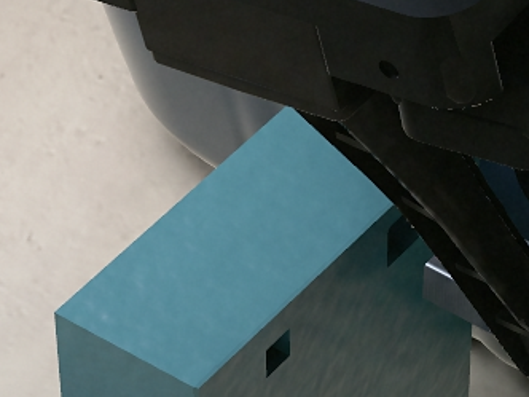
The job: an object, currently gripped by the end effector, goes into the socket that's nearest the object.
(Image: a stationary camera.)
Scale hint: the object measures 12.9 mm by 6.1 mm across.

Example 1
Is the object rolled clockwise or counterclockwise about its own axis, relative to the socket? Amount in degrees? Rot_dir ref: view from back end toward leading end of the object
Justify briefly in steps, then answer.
Across its leading end, its midline runs from (423, 281) to (478, 230)
Matched to the socket, that would run from (423, 281) to (478, 229)
So it's rolled about 1° clockwise
So: clockwise, 1°
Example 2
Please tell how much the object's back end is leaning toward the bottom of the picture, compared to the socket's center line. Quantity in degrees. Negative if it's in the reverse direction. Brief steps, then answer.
Leading end at (450, 255)
10 mm back along its center line: (511, 286)
If it were straight, that would be at (512, 285)
The difference has a component of 1.4 px toward the bottom of the picture
At about 7.43 px/mm, that's 1.4 / 7.43 = 0.2 mm
Its back end leans asin(0.2 / 10) = 1° that way, so its leading end points toward the top of the picture
So: 1
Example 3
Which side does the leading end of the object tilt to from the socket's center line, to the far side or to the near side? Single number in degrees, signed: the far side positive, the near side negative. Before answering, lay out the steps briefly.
If it were straight, the object would be seen about 67° from end-on
It's seen about 67° from end-on
Its back end leans 67 - 67 = 0°
So: 0
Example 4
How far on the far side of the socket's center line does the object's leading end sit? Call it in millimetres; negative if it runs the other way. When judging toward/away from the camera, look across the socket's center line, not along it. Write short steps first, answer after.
Leading end at (450, 255), socket at (417, 220)
Gap along the axis ≈ 11.0 mm
Pushed straight in, it lands at (384, 223)
Its miss has a component of 27.7 px to the near side
Scale that way ≈ 2.98 px/mm
Offset = 27.7 / 2.98 = 9.3 mm
So: -9.3
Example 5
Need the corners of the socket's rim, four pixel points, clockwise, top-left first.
(387, 228), (446, 172), (445, 212), (387, 268)
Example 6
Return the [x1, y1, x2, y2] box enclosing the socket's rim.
[387, 172, 446, 268]
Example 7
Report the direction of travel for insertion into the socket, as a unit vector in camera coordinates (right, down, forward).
[-0.78, -0.41, 0.48]
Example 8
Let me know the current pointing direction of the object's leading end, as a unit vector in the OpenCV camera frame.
[-0.77, -0.43, 0.48]
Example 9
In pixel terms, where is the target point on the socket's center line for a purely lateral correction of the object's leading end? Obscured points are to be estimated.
(482, 252)
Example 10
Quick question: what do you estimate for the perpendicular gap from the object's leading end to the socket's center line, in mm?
9.6 mm
